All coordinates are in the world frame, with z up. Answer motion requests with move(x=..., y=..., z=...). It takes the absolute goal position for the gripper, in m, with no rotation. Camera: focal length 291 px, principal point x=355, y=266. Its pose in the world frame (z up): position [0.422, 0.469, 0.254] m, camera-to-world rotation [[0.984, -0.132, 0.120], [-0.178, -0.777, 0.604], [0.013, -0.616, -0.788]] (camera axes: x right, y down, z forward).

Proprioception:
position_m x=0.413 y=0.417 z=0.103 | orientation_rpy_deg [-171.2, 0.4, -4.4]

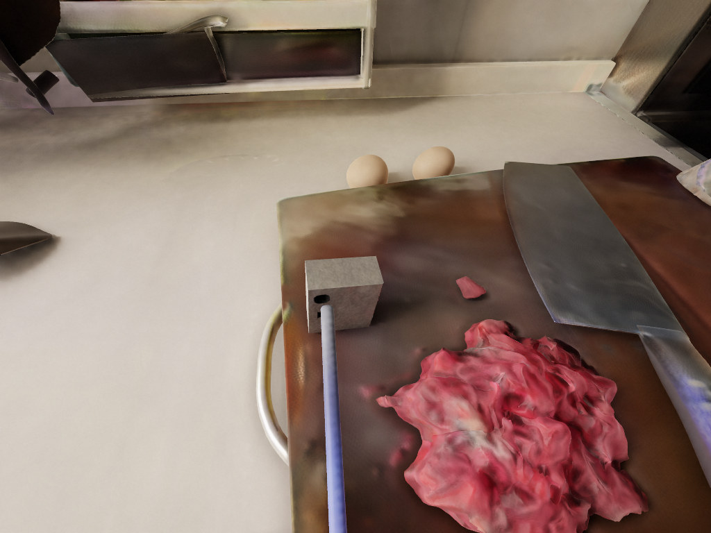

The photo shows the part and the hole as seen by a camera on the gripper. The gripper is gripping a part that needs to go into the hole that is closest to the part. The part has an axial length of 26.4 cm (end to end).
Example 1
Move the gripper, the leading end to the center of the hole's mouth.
move(x=0.411, y=0.423, z=0.101)
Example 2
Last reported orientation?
[-171.2, 0.4, -4.4]
